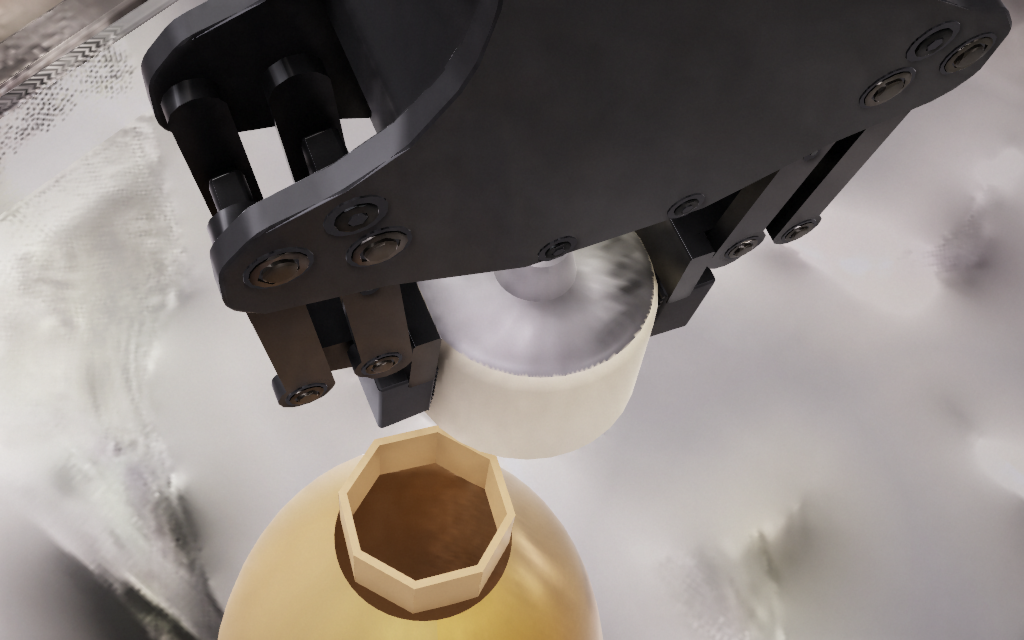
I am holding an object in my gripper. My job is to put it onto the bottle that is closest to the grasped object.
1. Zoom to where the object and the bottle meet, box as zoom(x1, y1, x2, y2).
zoom(200, 30, 810, 640)
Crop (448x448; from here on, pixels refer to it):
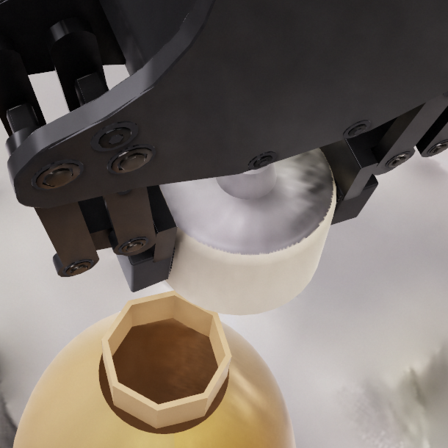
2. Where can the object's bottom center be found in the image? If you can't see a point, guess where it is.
(235, 242)
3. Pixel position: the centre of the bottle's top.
(166, 347)
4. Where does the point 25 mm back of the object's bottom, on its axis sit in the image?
(247, 174)
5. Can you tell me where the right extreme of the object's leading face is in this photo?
(319, 253)
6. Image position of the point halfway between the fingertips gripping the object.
(231, 225)
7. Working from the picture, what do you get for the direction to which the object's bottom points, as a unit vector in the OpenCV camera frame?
[-0.08, 0.55, 0.83]
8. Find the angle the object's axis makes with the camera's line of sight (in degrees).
32.2°
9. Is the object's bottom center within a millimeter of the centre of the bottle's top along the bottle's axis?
No
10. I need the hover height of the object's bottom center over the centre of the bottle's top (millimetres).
32.1 mm
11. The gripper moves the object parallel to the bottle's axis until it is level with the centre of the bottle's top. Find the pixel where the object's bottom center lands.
(223, 307)
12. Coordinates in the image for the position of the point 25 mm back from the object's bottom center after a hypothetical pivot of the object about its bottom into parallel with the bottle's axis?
(248, 176)
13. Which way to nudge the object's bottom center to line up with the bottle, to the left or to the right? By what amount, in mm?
Left, 12.4 mm
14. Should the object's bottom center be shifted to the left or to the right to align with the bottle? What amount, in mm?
Left, 12.4 mm
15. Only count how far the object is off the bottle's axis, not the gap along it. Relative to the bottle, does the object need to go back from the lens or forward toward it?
Forward toward the lens, 12.7 mm.
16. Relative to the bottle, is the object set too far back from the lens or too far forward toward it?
Too far back from the lens, 12.7 mm.
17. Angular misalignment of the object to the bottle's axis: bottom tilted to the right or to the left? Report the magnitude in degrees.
Right, 0.7°
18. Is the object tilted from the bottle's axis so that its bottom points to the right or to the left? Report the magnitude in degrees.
Right, 0.7°
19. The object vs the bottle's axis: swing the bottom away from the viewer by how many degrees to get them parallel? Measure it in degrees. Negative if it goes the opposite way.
1.1
